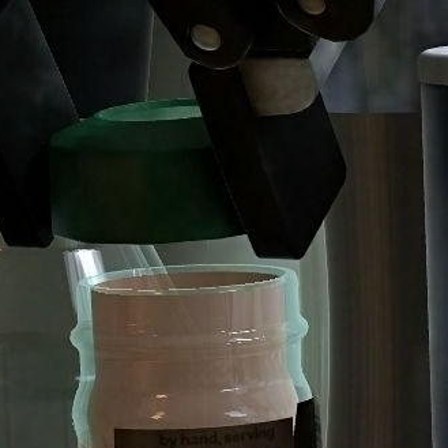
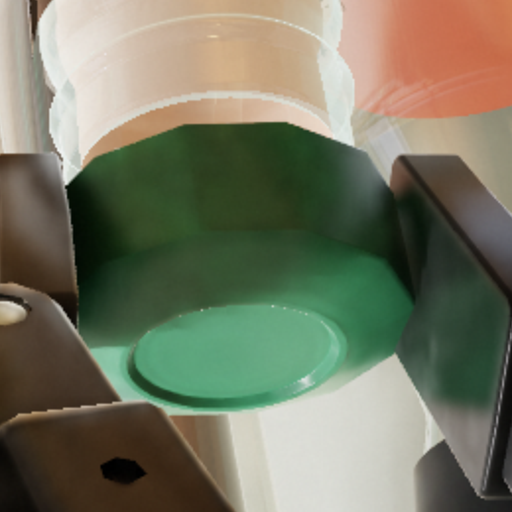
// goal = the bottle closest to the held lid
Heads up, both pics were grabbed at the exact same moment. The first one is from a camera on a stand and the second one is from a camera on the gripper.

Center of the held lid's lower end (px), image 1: [181, 220]
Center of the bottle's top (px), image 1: [186, 276]
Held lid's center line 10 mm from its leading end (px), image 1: [176, 157]
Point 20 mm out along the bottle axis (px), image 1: [181, 149]
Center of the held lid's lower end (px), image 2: [213, 229]
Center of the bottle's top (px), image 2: [206, 172]
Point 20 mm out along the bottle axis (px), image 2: [226, 319]
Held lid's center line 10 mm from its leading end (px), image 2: [223, 301]
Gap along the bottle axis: 9 mm
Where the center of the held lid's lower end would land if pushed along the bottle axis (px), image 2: [204, 164]
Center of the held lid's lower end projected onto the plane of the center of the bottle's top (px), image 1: [183, 278]
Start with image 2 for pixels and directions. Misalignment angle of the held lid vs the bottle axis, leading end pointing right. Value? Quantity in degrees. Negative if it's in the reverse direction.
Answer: -1
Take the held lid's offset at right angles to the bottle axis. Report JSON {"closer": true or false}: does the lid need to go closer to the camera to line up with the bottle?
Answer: {"closer": false}
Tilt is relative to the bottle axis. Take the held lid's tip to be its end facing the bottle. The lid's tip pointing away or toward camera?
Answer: away
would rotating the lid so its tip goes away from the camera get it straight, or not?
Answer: no
